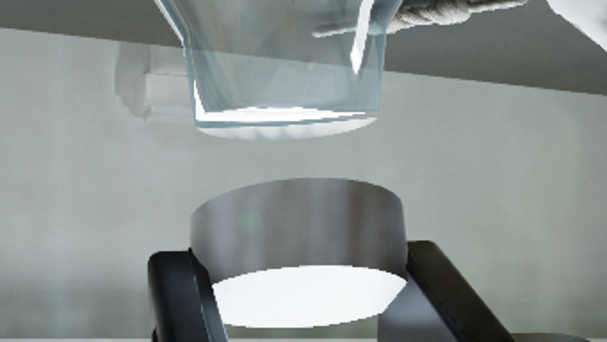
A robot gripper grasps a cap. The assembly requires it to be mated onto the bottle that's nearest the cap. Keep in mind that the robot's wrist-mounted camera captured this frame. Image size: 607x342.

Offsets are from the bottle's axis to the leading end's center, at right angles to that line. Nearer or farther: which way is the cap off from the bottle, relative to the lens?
Farther
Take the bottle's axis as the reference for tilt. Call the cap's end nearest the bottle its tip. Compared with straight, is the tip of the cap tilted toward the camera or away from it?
The tip is tilted 11° away from the camera.
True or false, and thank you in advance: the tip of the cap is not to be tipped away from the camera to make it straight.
True
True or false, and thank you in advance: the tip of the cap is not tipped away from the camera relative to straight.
False
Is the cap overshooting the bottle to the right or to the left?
right
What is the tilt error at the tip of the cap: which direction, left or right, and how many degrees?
Left, 2°
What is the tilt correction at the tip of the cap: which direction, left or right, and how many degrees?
Right, 2°
